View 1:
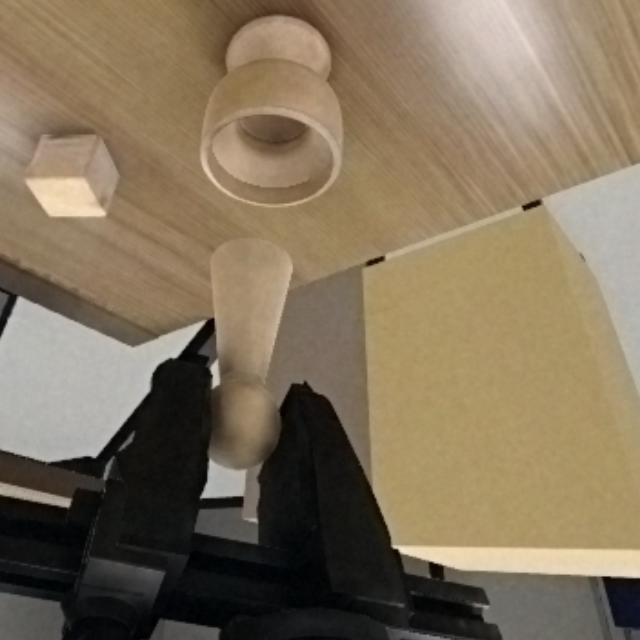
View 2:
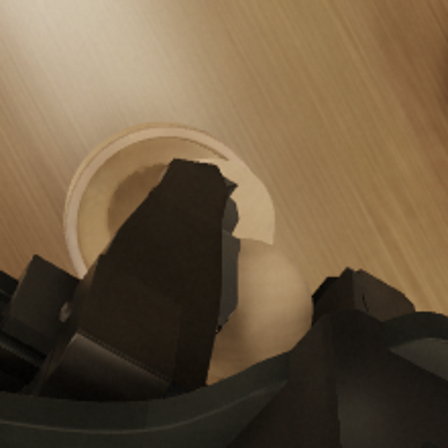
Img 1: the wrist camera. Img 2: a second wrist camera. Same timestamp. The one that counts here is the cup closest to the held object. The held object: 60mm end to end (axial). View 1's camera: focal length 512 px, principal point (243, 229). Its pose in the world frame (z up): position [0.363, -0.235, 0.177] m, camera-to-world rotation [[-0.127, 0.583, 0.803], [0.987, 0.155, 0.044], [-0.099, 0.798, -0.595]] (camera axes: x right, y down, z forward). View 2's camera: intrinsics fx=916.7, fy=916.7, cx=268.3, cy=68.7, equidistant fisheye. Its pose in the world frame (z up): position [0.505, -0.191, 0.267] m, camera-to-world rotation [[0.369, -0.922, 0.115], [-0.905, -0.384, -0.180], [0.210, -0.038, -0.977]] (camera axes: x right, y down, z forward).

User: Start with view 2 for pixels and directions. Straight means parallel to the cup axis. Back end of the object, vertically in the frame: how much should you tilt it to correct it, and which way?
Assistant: 7°, up
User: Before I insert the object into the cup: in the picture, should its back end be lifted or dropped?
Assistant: Lifted
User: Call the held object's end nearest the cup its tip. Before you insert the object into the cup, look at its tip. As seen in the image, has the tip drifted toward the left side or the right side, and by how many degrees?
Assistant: The right side, 3 degrees
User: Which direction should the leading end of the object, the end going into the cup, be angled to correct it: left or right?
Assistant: left
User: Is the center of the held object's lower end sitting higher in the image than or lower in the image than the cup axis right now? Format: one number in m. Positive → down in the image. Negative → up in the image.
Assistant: -0.0061
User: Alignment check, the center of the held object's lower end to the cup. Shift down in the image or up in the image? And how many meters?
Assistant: 0.0061 m down
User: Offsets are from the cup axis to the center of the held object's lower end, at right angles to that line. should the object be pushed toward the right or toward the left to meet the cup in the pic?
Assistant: toward the left
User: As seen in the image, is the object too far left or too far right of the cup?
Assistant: Too far right
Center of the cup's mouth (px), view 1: (269, 163)
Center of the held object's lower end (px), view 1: (251, 265)
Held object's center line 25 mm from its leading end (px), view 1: (245, 335)
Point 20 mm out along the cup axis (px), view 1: (265, 209)
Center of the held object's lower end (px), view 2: (210, 221)
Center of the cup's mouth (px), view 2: (168, 227)
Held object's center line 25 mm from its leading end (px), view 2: (223, 259)
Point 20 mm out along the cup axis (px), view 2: (177, 240)
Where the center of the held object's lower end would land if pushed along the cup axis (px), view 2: (187, 201)
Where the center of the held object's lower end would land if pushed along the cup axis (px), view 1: (260, 176)
